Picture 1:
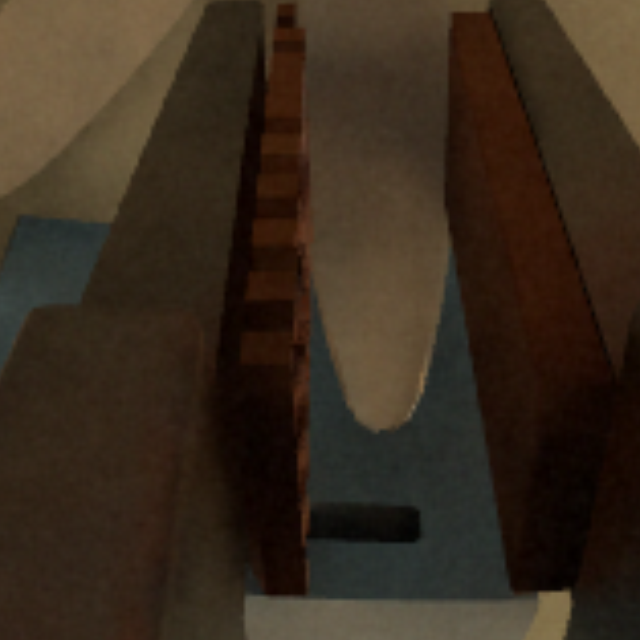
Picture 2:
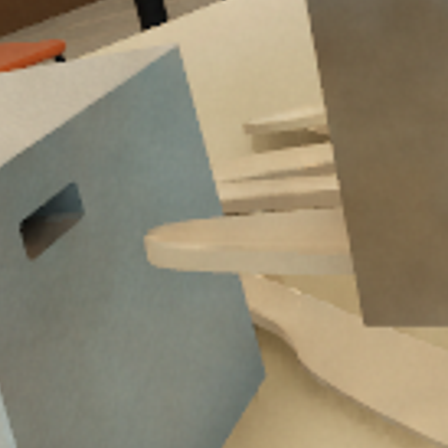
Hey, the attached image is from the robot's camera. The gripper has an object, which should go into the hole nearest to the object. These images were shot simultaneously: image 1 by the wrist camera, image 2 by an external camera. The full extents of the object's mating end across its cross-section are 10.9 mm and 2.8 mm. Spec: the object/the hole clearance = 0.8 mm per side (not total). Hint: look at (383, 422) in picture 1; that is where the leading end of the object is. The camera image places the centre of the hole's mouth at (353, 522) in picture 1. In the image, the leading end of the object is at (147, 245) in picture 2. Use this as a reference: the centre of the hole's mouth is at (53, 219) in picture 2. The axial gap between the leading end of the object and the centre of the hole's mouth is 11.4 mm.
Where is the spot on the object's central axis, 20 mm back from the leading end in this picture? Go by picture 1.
(378, 238)
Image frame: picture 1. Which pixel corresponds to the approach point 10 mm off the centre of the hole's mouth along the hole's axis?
(362, 459)
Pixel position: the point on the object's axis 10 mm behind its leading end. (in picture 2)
(242, 242)
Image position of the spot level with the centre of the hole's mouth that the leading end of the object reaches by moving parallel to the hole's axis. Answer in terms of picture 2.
(53, 253)
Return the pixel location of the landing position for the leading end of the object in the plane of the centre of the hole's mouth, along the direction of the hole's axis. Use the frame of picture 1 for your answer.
(371, 496)
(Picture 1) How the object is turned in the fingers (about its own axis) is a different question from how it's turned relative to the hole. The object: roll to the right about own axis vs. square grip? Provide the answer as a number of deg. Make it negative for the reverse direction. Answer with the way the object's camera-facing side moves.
0
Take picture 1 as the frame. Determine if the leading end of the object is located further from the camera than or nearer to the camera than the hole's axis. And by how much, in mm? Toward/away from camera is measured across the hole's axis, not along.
3.3 mm further
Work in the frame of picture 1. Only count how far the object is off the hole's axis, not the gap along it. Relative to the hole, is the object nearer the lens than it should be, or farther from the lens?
Farther
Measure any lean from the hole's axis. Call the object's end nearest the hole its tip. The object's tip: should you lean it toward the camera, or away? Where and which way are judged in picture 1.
away
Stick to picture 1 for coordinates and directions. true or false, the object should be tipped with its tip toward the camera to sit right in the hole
false
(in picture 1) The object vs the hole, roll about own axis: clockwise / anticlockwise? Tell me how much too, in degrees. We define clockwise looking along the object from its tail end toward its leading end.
1° anticlockwise
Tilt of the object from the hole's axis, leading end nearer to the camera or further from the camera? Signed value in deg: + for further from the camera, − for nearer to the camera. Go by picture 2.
-8
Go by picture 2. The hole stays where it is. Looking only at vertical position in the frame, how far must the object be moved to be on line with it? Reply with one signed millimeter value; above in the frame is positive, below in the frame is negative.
+3.5 mm
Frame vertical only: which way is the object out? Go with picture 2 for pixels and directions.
Toward the bottom
